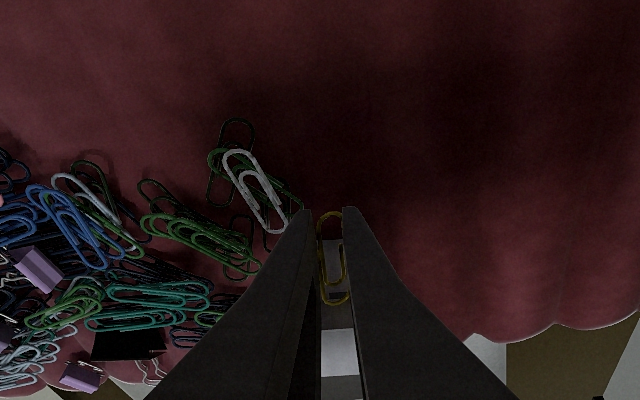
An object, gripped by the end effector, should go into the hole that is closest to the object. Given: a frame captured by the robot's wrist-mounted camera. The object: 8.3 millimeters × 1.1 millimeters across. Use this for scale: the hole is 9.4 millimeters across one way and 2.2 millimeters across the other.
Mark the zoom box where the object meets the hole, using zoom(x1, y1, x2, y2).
zoom(270, 200, 420, 350)
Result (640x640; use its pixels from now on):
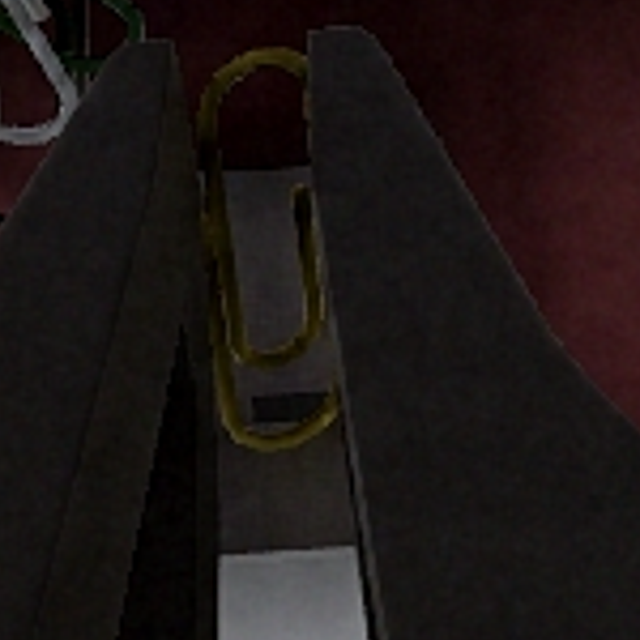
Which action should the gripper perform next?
Swing the object's rear end 5 degrees to the near side, pivoting on its leading end. Turn it 21 degrees clockwise, as seen from its rear end. Shift the object 0.0019 m right and 0.0032 m to the far side. Then push it straight in.
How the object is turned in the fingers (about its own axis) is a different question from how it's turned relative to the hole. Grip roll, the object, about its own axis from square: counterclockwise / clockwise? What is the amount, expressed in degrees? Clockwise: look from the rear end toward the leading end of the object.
22 degrees counterclockwise
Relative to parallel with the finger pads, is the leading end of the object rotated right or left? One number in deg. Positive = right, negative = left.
0
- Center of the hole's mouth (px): (320, 405)
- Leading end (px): (293, 443)
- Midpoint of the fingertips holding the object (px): (253, 116)
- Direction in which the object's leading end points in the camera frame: [0.11, 0.81, 0.57]
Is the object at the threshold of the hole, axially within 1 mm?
Yes
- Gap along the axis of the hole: 0.0007 m
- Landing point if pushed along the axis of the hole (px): (294, 451)
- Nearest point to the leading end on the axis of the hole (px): (319, 397)
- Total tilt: 5 degrees
